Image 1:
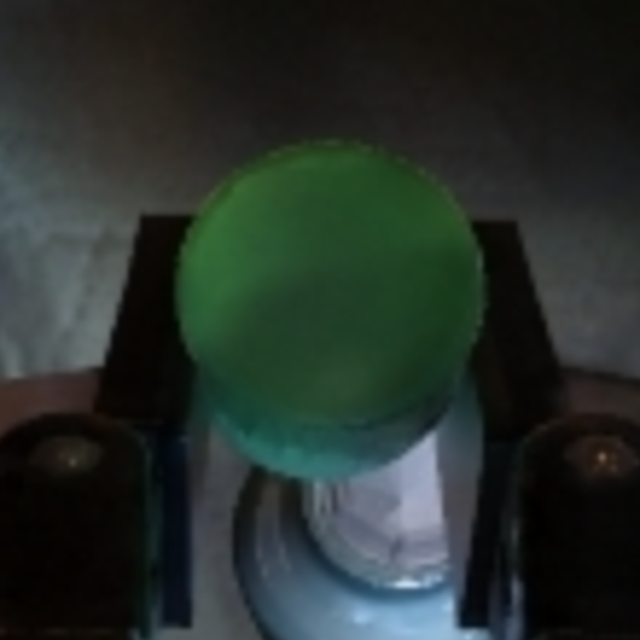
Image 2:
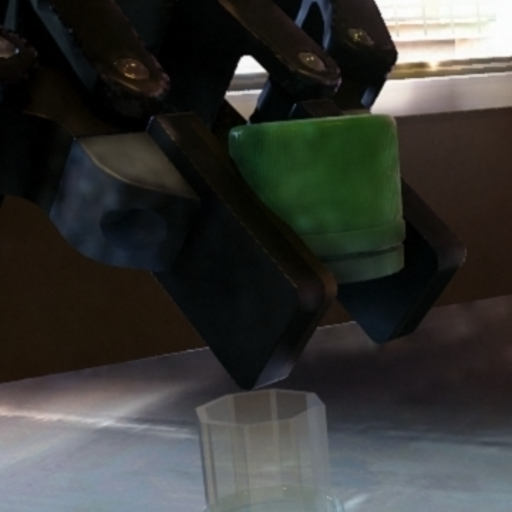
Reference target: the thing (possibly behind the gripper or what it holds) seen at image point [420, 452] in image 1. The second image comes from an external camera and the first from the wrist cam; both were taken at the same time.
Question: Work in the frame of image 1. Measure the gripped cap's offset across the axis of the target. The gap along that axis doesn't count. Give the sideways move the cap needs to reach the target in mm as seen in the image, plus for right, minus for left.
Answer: +10 mm
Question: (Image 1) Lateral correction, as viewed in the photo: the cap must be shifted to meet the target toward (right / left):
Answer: Right
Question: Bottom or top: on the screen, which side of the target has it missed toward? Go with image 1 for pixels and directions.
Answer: top
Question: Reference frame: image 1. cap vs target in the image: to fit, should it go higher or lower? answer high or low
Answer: low
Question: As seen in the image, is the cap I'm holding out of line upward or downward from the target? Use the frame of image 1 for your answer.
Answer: upward
